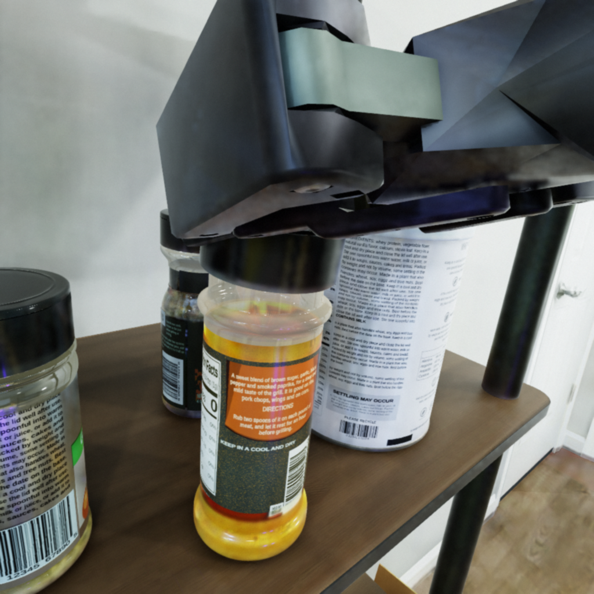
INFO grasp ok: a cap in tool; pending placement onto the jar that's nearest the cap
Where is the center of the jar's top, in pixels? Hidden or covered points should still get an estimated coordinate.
(266, 294)
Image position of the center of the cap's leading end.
(269, 267)
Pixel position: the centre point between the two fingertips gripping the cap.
(248, 216)
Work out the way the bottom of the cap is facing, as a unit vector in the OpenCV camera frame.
[-0.16, 0.92, 0.36]
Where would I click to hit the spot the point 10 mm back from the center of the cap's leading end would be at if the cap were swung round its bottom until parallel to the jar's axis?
(271, 242)
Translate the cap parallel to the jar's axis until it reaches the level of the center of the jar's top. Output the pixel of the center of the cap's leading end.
(267, 294)
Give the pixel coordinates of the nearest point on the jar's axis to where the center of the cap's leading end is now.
(268, 267)
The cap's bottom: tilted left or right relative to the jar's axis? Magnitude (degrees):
4.0 degrees left
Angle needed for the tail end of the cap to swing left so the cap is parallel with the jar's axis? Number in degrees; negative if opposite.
4.0
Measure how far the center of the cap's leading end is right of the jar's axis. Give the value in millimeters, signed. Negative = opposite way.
0.5
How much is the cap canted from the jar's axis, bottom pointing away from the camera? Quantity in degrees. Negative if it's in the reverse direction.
3.2
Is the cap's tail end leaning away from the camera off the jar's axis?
no
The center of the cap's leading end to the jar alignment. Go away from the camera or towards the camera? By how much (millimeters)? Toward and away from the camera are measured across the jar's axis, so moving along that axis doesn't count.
0.0 mm
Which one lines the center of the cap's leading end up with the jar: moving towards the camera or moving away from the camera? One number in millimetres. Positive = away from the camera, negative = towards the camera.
0.0
